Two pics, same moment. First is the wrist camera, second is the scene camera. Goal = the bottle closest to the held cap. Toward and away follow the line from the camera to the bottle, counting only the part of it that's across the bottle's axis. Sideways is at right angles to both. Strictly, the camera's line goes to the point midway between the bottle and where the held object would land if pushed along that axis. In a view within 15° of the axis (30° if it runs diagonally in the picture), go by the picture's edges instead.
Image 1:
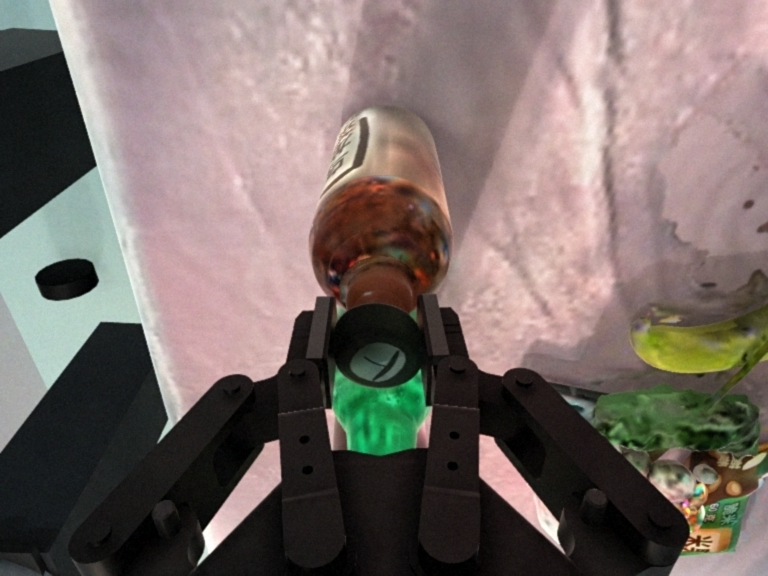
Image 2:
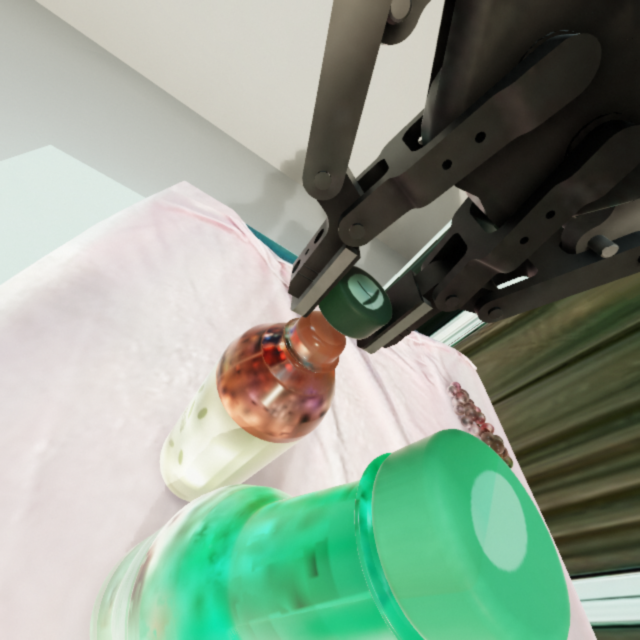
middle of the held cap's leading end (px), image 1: (377, 330)
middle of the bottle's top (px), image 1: (378, 312)
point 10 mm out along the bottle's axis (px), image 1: (378, 328)
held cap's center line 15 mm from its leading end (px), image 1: (377, 361)
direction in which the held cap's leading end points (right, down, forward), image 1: [-0.02, -0.64, 0.77]
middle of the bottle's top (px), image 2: (329, 326)
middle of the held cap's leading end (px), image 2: (342, 310)
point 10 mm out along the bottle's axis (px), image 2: (342, 313)
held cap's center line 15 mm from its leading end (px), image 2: (365, 291)
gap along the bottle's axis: 11.4 mm
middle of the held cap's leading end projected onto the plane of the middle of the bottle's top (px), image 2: (328, 326)
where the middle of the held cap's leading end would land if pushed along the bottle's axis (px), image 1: (377, 312)
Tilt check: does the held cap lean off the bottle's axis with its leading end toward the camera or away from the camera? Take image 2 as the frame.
away
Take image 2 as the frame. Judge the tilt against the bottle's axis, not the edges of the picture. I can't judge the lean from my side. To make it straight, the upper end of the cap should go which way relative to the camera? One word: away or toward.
away
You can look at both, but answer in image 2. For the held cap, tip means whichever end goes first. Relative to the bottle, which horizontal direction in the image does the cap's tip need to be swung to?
Right
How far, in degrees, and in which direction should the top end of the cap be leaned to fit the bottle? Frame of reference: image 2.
4° to the left
